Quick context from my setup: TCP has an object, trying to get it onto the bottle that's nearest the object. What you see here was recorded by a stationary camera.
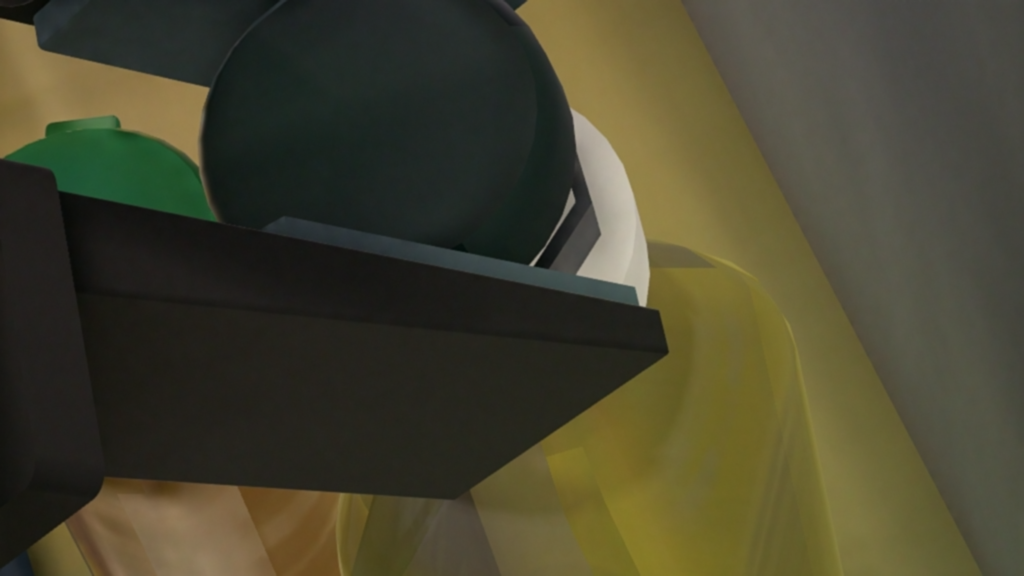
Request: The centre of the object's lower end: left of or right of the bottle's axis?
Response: Left
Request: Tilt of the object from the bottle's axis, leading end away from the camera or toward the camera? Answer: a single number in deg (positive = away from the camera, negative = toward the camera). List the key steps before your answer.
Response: If it were straight, the object would be seen about 34° from end-on
It's seen about 29° from end-on
Its back end leans 34 - 29 = 5° toward the camera, so its leading end points away from the camera
Answer: 5
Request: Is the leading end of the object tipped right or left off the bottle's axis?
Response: Right
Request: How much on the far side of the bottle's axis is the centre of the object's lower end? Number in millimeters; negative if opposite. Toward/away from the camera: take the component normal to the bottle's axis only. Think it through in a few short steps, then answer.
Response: Leading end at [396, 164], bottle at [444, 196]
Gap along the axis ≈ 11.6 mm
Pushed straight on, it lands at [420, 232]
Its miss has a component of 26.3 px toward the camera
Scale that way ≈ 9.36 px/mm
Offset = 26.3 / 9.36 = 2.8 mm
Answer: -2.8
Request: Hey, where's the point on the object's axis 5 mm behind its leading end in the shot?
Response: [382, 139]
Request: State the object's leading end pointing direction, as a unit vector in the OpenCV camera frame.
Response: [0.21, 0.40, 0.89]
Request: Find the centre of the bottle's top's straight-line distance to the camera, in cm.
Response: 36.6 cm
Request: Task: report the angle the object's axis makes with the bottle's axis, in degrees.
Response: 7°
